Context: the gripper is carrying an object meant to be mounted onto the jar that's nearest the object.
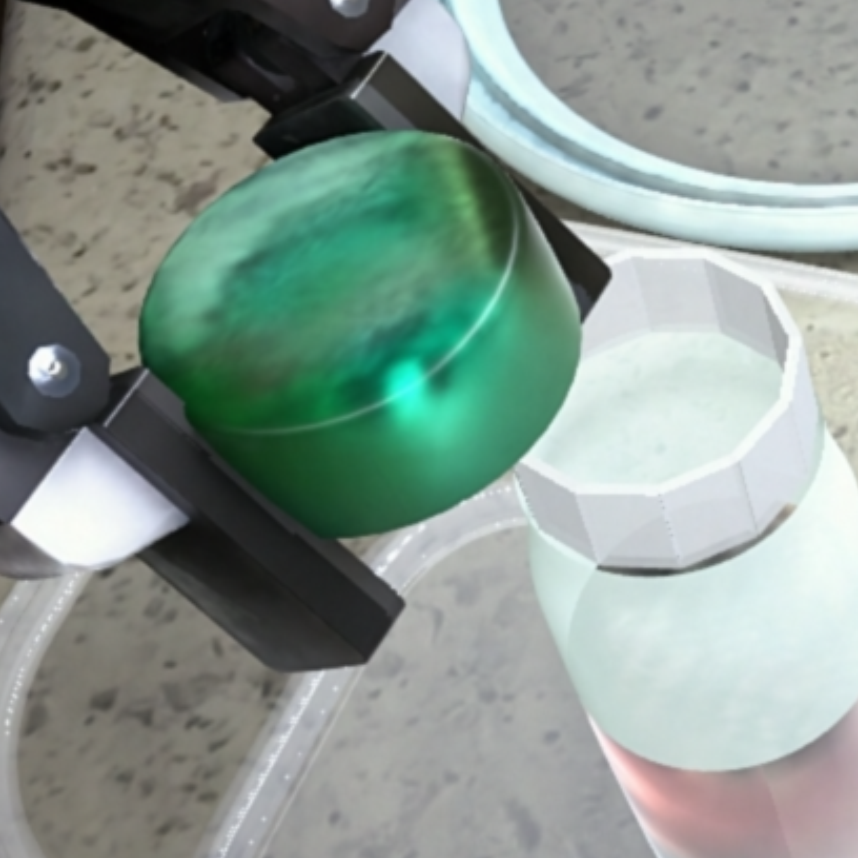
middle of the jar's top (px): (643, 366)
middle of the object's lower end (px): (392, 380)
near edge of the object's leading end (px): (433, 522)
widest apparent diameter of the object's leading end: 403 px
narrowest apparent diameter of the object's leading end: 269 px
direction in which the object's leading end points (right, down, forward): [0.27, 0.66, 0.70]
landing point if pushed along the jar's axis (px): (437, 486)
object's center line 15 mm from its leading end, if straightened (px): (353, 287)
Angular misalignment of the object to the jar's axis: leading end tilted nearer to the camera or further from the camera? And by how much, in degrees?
nearer, 5°
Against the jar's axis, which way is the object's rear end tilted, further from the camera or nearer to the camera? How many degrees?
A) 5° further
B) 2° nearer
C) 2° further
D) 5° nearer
A
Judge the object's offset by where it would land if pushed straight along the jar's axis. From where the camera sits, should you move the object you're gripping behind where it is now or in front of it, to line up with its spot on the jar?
Behind
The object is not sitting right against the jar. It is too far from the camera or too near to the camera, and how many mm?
Too near to the camera, by 6.2 mm.
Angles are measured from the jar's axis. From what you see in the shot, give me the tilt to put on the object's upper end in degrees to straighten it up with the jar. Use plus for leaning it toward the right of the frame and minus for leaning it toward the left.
6°
